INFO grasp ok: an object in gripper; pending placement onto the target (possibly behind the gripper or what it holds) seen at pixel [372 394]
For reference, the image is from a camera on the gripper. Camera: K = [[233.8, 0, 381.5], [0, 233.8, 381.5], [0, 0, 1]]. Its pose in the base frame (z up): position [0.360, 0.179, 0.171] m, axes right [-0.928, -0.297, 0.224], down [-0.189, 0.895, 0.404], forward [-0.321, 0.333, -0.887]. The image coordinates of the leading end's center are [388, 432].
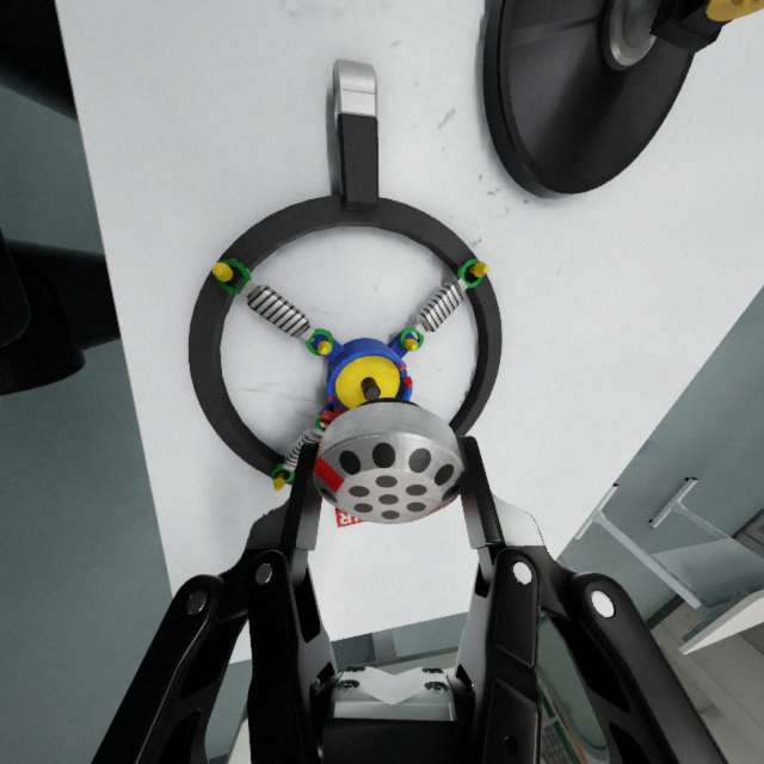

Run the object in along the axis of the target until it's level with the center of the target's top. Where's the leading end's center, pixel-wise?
[372, 393]

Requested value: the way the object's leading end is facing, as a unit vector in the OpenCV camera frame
[0.02, -0.58, 0.81]

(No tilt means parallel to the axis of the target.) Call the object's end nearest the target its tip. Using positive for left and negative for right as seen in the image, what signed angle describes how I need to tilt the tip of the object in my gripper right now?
17°

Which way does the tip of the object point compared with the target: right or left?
Right

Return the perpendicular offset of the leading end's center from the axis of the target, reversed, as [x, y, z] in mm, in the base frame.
[-0.1, 0.1, 0.0]

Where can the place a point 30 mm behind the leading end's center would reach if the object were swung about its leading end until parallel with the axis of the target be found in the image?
[407, 476]

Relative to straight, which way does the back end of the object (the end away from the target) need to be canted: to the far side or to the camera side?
Camera side

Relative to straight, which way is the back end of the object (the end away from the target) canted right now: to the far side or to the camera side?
Far side

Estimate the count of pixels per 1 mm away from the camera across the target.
1.3

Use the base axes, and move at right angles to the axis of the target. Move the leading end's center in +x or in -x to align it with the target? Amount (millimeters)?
-x, 0.1 mm

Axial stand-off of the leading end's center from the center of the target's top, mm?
43.8 mm

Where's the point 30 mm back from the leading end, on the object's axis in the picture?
[388, 487]

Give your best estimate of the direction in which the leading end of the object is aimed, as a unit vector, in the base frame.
[-0.17, -0.26, -0.95]

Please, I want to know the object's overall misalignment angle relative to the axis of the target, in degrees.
18 degrees
